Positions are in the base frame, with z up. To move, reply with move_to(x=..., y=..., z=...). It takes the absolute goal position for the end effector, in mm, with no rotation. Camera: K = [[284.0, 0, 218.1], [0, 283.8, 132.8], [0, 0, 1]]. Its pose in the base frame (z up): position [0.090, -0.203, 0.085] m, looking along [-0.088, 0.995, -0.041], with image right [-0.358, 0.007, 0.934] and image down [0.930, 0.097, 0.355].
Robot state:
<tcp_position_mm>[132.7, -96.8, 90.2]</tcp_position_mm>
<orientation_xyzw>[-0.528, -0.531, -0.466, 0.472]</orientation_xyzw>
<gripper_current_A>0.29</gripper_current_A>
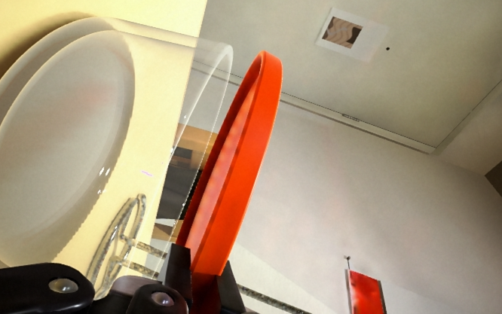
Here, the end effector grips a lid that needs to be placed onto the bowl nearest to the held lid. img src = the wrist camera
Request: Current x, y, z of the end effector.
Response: [132.7, -96.8, 90.2]

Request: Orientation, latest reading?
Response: [-0.528, -0.531, -0.466, 0.472]
